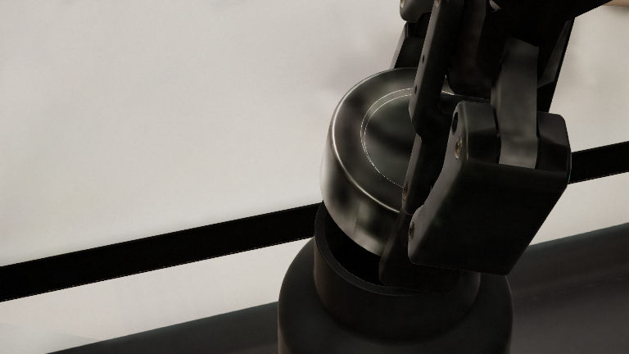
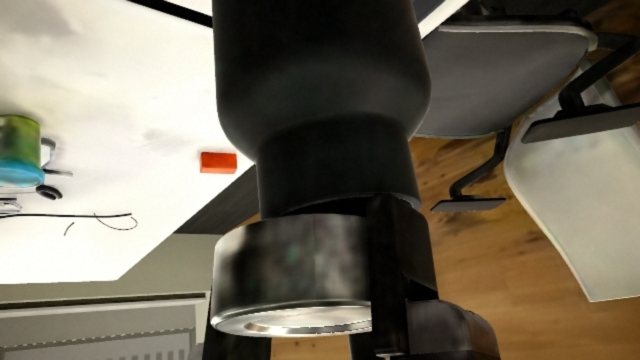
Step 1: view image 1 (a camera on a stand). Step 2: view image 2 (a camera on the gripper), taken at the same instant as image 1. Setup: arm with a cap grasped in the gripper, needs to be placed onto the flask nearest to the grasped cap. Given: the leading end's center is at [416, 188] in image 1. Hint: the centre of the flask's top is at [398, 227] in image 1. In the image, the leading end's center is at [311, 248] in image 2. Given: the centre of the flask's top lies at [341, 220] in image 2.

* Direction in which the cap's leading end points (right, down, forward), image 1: [-0.14, 0.62, 0.77]
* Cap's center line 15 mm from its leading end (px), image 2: [313, 299]
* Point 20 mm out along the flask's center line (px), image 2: [351, 287]
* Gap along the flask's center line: 7.1 mm
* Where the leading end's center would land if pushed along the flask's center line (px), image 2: [309, 225]
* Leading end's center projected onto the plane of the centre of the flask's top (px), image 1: [415, 204]
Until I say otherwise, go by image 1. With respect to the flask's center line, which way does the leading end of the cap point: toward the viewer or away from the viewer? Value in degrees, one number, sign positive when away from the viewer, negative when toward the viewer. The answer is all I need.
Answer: 0
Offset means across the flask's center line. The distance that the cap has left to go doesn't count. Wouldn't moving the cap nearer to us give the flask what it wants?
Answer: Yes
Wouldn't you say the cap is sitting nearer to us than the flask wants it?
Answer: No
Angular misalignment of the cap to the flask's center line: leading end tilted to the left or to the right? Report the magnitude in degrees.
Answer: 8° left
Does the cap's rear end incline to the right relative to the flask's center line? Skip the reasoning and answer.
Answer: Yes
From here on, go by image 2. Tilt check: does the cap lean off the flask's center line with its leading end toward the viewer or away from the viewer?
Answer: Away
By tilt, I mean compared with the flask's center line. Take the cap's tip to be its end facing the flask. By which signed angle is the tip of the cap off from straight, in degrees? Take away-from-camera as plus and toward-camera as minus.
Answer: +7°
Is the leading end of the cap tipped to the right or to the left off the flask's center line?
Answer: Right
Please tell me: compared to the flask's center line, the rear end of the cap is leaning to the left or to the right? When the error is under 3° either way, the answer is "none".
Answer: Left
